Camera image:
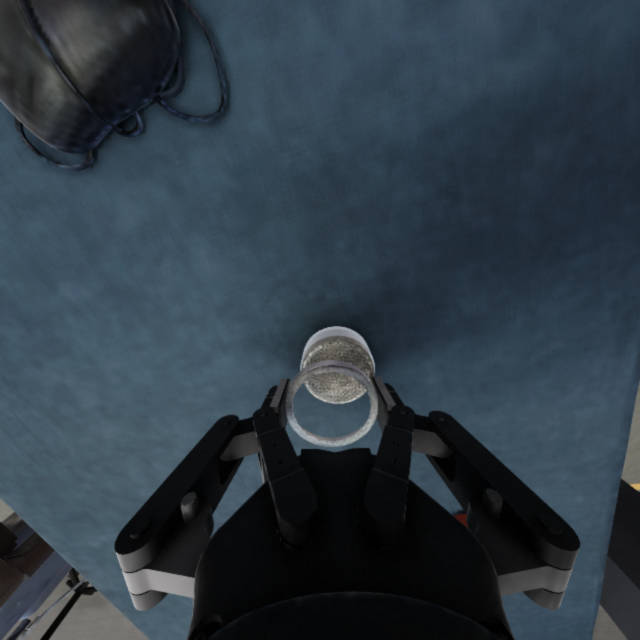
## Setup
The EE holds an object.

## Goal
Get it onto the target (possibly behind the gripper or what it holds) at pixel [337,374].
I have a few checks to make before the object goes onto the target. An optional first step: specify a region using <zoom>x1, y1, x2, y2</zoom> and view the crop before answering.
<zoom>250, 290, 430, 470</zoom>
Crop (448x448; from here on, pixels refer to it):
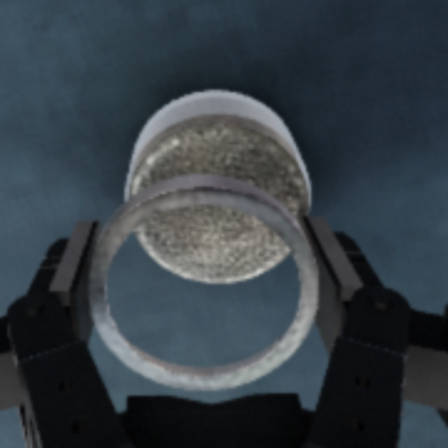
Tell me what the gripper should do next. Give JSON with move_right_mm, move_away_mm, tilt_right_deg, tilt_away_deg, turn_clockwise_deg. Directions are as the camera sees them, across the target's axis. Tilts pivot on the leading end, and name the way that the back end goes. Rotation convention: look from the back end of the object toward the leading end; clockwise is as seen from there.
{"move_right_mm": 5.8, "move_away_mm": -10.1, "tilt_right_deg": -2, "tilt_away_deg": 5, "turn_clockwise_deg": 0}
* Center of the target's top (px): (218, 210)
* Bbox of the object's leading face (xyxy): [91, 173, 312, 370]
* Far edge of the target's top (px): (221, 285)
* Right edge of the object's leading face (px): (313, 271)
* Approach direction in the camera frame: [0.03, -0.30, 0.95]
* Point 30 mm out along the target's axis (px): (223, 275)
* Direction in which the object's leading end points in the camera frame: [0.01, -0.23, 0.97]
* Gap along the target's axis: 17.6 mm
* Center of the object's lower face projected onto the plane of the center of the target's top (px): (201, 238)
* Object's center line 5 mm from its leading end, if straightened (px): (202, 289)
